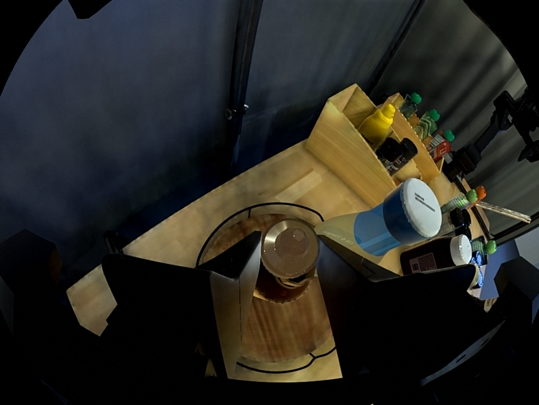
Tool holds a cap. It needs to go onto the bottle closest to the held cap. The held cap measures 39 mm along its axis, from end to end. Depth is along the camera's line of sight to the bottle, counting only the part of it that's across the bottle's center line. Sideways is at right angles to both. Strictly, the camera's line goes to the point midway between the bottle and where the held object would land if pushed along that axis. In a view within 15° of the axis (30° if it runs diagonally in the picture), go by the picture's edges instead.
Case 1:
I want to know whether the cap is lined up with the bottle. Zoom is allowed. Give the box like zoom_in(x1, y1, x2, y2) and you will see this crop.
zoom_in(210, 180, 360, 330)
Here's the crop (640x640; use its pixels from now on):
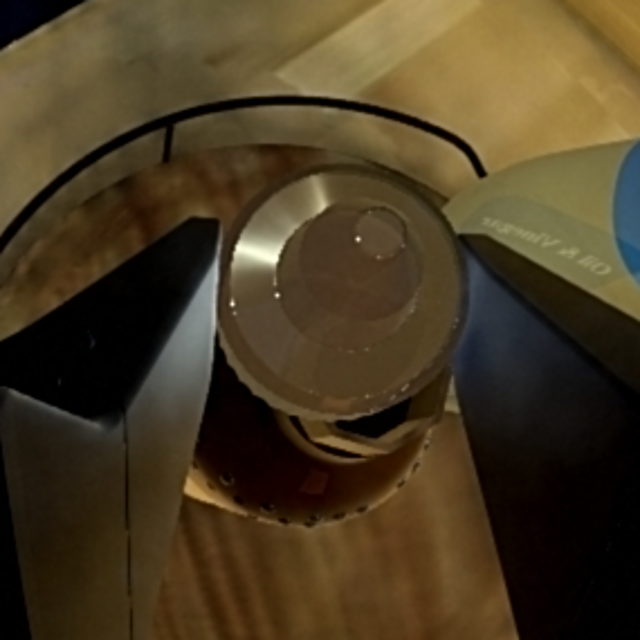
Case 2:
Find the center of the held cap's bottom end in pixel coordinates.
(329, 307)
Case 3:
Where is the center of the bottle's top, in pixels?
(380, 372)
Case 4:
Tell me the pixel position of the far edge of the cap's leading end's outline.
(427, 256)
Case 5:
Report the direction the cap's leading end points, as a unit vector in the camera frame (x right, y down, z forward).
[-0.03, 0.41, 0.91]
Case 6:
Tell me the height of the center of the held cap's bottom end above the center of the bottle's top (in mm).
18 mm
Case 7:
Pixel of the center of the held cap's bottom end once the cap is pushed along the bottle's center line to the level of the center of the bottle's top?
(297, 330)
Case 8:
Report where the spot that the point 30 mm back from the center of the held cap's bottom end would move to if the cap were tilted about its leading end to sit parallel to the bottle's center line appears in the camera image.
(410, 248)
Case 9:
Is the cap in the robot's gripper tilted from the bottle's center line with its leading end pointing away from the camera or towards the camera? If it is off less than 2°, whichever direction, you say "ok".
away
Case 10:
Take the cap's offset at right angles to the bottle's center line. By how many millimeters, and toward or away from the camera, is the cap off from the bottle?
9 mm toward the camera.
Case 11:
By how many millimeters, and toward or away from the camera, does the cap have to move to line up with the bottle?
9 mm away from the camera.
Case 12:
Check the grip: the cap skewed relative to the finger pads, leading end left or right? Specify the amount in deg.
0°
